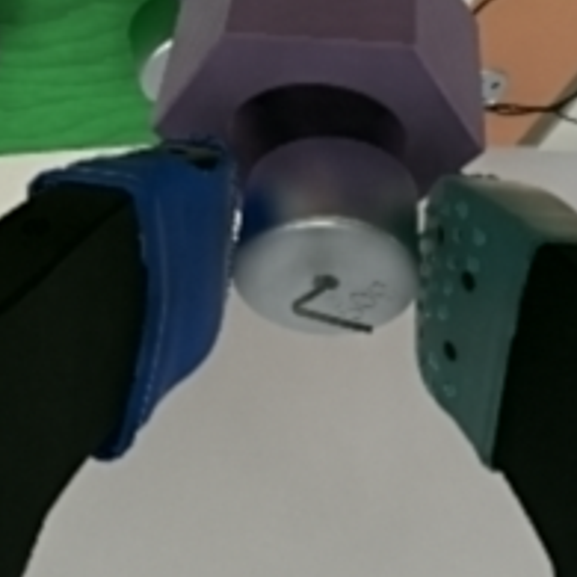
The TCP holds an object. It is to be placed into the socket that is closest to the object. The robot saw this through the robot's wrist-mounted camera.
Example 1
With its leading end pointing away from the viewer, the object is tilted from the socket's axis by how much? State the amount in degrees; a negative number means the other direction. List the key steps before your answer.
If it were straight, the object would be seen about 56° from end-on
It's seen about 48° from end-on
Its rear end leans 56 - 48 = 8° toward the viewer, so its leading end points away from the viewer
So: 8
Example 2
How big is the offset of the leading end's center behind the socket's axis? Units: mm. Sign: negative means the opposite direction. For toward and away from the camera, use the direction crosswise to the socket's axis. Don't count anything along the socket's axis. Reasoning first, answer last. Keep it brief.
Leading end at (331, 196), socket at (317, 142)
Gap along the axis ≈ 4.6 mm
Pushed straight in, it lands at (333, 170)
Its miss has a component of 26.4 px away from the viewer
Scale that way ≈ 4.19 px/mm
Offset = 26.4 / 4.19 = 6.3 mm
So: 6.3
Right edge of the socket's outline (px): (407, 150)
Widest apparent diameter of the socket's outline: 181 px
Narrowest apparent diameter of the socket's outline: 110 px
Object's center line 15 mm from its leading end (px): (325, 284)
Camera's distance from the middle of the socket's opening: 12.6 cm
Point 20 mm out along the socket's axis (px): (304, 270)
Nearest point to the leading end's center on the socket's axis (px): (315, 169)
